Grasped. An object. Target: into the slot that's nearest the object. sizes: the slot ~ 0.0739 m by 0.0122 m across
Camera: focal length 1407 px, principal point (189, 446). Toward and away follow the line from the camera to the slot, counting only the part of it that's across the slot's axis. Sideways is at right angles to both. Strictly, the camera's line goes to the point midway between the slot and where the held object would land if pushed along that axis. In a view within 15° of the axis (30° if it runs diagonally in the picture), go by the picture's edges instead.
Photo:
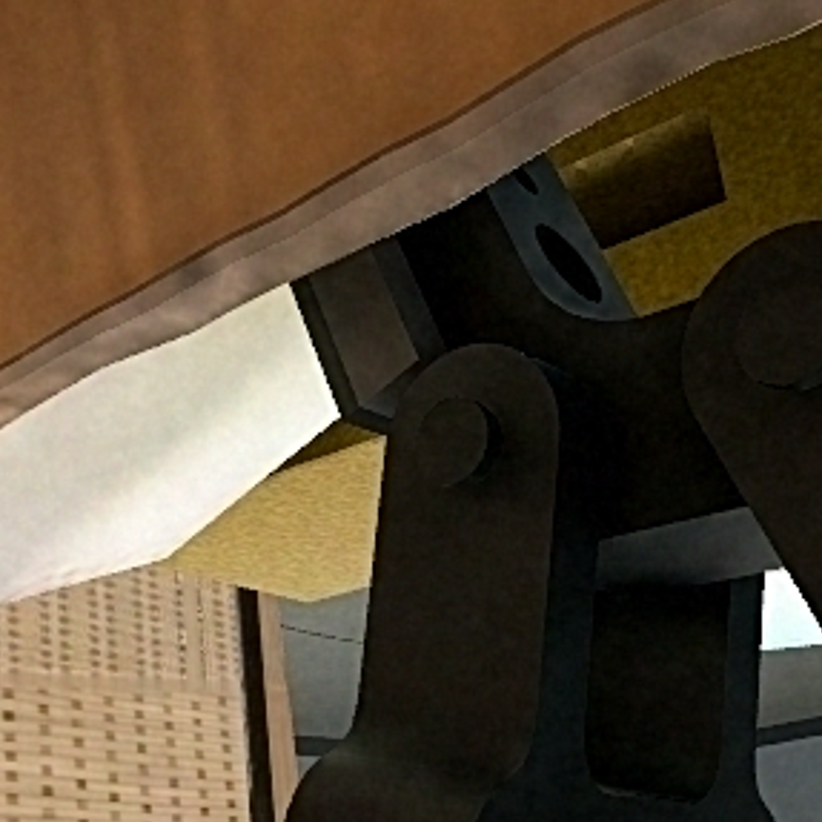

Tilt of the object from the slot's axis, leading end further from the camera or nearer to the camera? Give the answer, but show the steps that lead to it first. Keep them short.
Leading end at (327, 370)
30 mm back along its center line: (182, 384)
If it were straight, that would be at (159, 298)
The difference has a component of 47.0 px nearer to the camera
At about 6.39 px/mm, that's 47.0 / 6.39 = 7.4 mm
Its tail end leans asin(7.4 / 30) = 14° that way, so its leading end points further from the camera
Final answer: further

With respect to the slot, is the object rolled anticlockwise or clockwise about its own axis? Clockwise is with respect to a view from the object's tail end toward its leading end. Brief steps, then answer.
Across its leading end, its midline runs from (304, 334) to (350, 407)
Matched to the slot, that would run from (314, 328) to (340, 413)
So it's rolled about 18° anticlockwise
Final answer: anticlockwise

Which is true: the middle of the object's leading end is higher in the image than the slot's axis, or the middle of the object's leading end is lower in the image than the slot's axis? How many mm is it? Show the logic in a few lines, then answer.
Leading end at (327, 370), slot at (429, 273)
Gap along the axis ≈ 7.3 mm
Pushed straight in, it lands at (362, 386)
Its miss has a component of 130.3 px toward the bottom of the picture
Scale that way ≈ 8.05 px/mm
Offset = 130.3 / 8.05 = 16.2 mm
Final answer: 16.2 mm lower

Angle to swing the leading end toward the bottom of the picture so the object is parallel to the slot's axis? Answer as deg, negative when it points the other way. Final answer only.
13

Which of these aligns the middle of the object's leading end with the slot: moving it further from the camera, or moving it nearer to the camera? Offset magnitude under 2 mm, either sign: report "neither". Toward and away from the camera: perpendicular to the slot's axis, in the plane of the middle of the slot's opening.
neither

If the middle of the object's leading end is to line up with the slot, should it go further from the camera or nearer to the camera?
nearer

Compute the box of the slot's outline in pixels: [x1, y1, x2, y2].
[204, 103, 727, 408]

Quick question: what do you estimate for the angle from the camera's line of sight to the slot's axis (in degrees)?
39

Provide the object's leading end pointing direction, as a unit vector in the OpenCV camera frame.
[0.59, -0.09, 0.80]

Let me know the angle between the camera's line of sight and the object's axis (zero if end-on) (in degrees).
31

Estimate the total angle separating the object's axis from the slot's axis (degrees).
20
